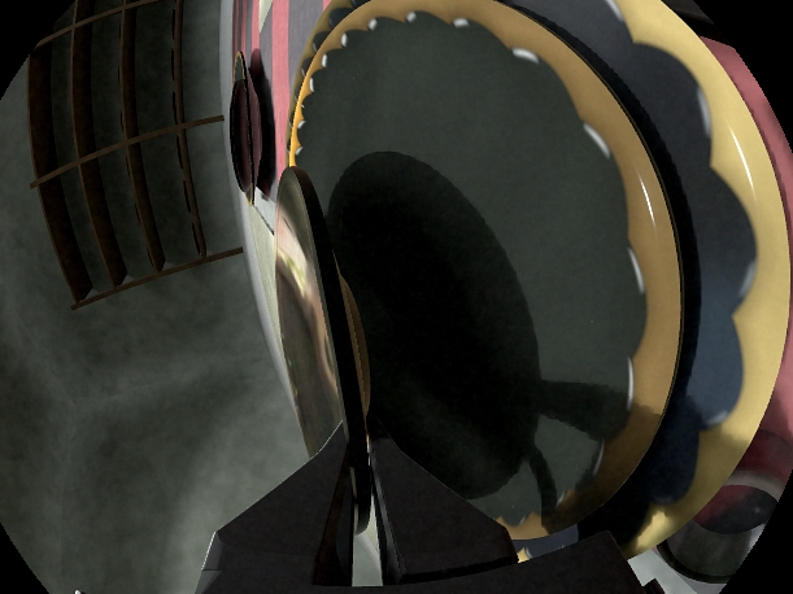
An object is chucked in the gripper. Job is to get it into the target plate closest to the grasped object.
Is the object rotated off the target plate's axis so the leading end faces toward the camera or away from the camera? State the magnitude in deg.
toward, 1°

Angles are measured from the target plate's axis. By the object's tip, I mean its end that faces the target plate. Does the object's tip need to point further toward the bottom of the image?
No

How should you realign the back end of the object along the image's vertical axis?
Tilt it down

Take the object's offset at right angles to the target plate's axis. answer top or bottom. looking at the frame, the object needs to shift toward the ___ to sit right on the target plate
top

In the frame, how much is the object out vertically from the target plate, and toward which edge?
26 mm, toward the bottom edge

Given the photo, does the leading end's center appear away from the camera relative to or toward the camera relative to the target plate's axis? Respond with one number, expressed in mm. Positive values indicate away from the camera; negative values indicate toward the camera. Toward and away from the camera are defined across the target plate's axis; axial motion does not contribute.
27
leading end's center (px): (341, 347)
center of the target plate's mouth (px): (362, 295)
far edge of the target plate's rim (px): (315, 321)
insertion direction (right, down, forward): [0.86, -0.28, 0.42]
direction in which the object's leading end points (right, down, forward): [0.91, -0.13, 0.40]
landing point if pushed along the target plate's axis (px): (360, 340)
